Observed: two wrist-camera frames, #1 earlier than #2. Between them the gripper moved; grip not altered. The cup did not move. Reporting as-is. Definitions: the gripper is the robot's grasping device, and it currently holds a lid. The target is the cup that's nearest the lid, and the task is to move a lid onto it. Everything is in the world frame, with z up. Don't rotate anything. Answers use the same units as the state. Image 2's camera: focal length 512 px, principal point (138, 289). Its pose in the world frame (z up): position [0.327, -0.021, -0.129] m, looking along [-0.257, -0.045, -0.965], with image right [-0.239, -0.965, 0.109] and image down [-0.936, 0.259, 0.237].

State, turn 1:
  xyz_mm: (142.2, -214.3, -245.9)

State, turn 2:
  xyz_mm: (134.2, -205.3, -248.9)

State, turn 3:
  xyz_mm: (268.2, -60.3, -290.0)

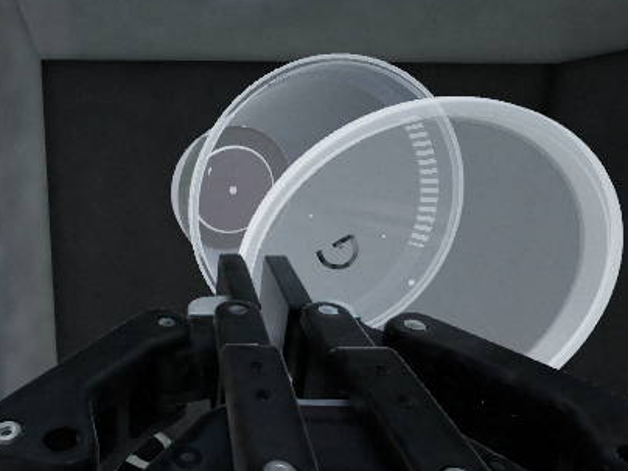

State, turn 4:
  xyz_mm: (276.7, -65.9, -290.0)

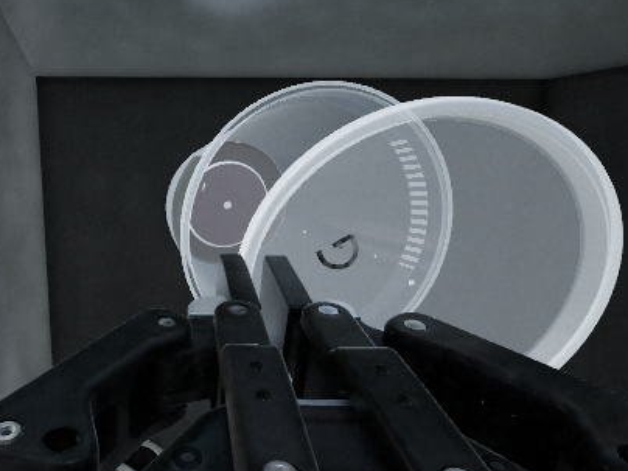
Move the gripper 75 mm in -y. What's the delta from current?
(0.0, -75.0, 0.0)
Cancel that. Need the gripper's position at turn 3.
(268.2, -60.3, -290.0)
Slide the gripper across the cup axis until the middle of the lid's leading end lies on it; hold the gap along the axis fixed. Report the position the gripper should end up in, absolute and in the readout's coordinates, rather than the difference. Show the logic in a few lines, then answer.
Now at (276.7, -65.9, -290.0)
Move by (13.4, 9.1, 0.0)
x: 276.7 + 13.4 = 290.1
y: -65.9 + 9.1 = -56.8
z: -290.0 + 0.0 = -290.0
Answer: (290.1, -56.8, -290.0)
